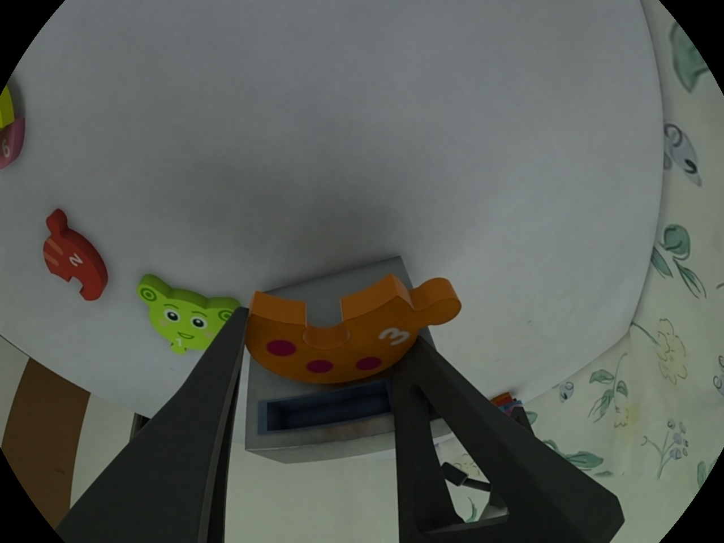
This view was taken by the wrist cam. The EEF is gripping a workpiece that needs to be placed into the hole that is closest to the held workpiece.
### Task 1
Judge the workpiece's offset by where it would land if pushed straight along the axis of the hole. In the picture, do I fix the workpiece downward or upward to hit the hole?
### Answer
Fix it downward in the picture.
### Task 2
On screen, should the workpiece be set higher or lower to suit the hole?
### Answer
lower
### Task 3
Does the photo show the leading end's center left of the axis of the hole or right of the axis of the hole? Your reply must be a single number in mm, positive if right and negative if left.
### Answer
+11
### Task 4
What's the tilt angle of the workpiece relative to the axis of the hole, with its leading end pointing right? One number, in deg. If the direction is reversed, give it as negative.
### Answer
+2
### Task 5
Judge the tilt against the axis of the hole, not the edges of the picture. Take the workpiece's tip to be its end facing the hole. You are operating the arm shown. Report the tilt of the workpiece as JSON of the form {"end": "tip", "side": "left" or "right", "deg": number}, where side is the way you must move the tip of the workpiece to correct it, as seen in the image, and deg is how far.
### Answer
{"end": "tip", "side": "left", "deg": 2}
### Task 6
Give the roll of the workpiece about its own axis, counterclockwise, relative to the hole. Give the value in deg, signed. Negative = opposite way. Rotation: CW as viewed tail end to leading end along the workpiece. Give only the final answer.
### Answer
0
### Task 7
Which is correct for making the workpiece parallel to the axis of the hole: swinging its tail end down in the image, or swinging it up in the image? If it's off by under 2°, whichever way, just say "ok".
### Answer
ok
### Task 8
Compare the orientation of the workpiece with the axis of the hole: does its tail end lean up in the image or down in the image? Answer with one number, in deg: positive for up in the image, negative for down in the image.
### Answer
+1
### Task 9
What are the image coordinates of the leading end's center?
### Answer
(353, 370)
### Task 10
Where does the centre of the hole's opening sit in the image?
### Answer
(324, 408)
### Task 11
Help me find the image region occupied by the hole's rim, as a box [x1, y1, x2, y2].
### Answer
[266, 380, 391, 431]
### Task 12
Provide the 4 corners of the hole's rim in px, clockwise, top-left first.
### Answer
(267, 402), (384, 380), (391, 411), (266, 431)
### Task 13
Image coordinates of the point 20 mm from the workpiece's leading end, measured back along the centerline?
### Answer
(336, 342)
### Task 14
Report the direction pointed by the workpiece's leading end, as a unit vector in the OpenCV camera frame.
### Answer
[0.24, 0.70, 0.67]
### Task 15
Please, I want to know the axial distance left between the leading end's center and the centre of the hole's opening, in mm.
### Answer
2
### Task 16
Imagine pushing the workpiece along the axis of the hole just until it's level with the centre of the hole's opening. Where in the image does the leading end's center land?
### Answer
(355, 372)
